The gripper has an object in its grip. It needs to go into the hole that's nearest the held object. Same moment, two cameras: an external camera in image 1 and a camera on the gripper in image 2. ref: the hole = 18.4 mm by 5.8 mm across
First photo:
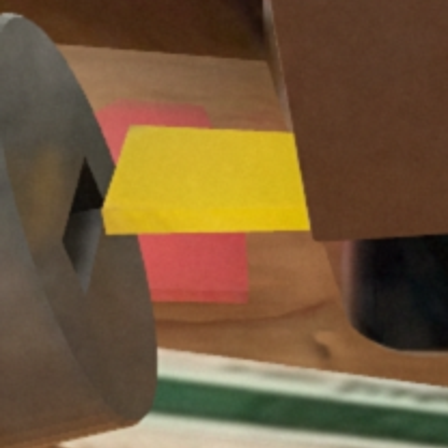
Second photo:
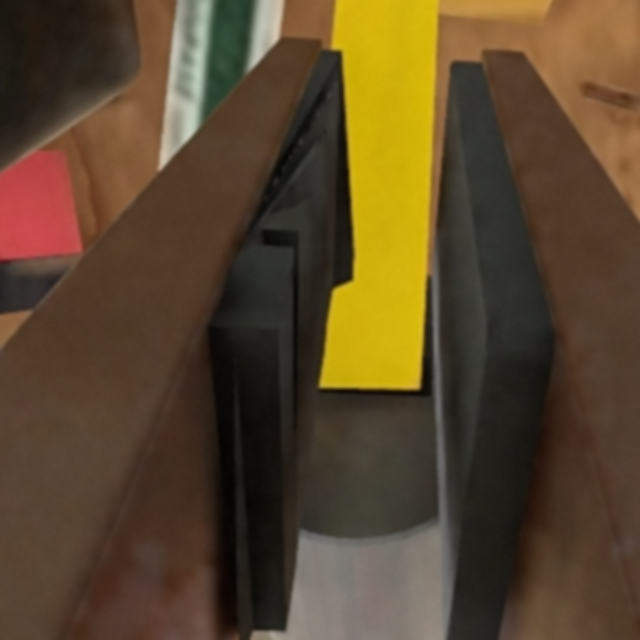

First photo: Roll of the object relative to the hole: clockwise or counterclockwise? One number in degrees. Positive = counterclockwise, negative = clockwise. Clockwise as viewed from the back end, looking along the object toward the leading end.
6.9
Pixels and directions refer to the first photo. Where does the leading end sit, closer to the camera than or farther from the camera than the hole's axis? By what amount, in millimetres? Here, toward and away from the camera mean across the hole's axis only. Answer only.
Closer, 1.5 mm
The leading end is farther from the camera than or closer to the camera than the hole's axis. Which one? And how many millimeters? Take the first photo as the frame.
Closer, 1.5 mm
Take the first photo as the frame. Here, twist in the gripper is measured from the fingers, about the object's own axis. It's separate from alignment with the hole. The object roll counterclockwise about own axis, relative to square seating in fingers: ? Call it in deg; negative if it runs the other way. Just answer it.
5.7
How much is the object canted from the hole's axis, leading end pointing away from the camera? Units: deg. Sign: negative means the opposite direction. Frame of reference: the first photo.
-0.4
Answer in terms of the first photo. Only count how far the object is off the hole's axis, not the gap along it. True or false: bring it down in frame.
True
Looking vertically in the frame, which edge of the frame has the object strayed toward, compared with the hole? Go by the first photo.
The top edge
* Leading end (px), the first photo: [117, 177]
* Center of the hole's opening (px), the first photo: [85, 223]
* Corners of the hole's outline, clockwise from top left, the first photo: [84, 155], [106, 206], [86, 296], [61, 241]
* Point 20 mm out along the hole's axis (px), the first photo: [300, 179]
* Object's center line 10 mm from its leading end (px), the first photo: [231, 179]
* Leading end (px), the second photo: [358, 380]
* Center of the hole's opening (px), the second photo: [363, 373]
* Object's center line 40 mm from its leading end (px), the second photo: [382, 78]
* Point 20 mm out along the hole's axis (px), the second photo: [357, 266]
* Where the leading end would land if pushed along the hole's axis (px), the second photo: [360, 400]
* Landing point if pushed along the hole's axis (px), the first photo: [70, 186]
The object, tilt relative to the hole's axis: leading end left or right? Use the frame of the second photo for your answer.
Left
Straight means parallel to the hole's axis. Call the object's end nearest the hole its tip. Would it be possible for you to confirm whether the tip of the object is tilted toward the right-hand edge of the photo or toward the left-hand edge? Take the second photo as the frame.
It is tilted toward the left-hand edge.
